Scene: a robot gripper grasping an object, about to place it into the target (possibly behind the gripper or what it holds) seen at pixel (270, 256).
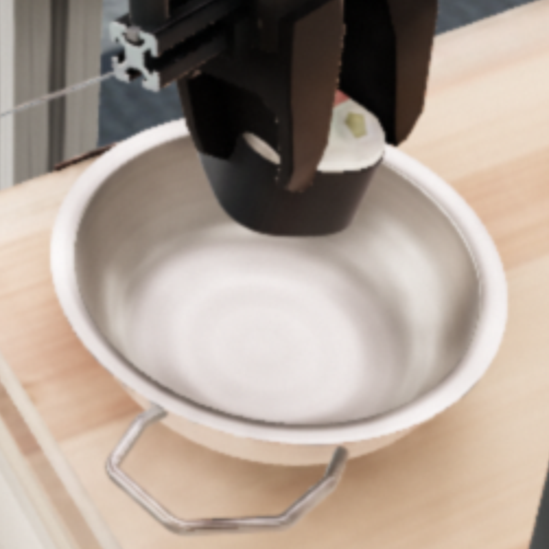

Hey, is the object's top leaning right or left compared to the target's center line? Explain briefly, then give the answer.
Bottom at [274, 178]
10 mm back along its center line: [287, 145]
If it were straight, that would be at [277, 141]
The difference has a component of 10.4 px right
At about 5.08 px/mm, that's 10.4 / 5.08 = 2.0 mm
Its top leans asin(2.0 / 10) = 12° that way, so its bottom points left
So: right

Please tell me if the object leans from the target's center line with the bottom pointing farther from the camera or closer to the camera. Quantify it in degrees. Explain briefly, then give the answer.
Bottom at [274, 178]
10 mm back along its center line: [287, 145]
If it were straight, that would be at [277, 141]
The difference has a component of 1.3 px closer to the camera
At about 3.26 px/mm, that's 1.3 / 3.26 = 0.4 mm
Its top leans asin(0.4 / 10) = 2° that way, so its bottom points farther from the camera
So: farther, 2°
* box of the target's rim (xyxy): [72, 126, 479, 421]
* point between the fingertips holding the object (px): [303, 145]
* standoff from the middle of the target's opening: 23.0 mm
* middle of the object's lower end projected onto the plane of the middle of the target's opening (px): [267, 257]
